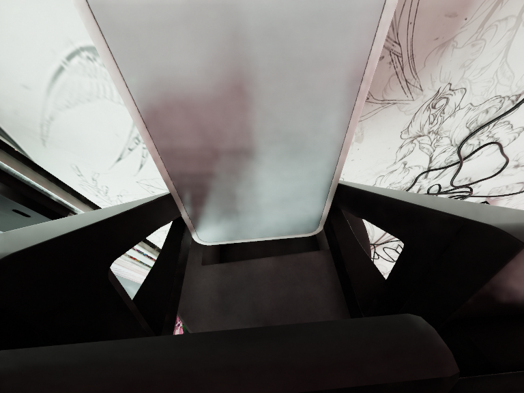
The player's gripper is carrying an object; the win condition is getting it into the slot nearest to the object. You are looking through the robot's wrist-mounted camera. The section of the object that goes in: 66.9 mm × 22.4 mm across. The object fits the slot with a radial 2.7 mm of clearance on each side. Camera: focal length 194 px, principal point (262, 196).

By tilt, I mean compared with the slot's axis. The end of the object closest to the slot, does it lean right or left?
It leans left.
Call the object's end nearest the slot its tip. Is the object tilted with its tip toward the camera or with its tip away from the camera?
It's tilted 6° with its tip toward the camera.
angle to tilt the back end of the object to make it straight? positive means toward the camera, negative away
+6°
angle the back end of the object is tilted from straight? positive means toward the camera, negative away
-6°
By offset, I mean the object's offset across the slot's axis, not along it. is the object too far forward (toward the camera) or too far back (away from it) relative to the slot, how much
too far back, 2.9 mm
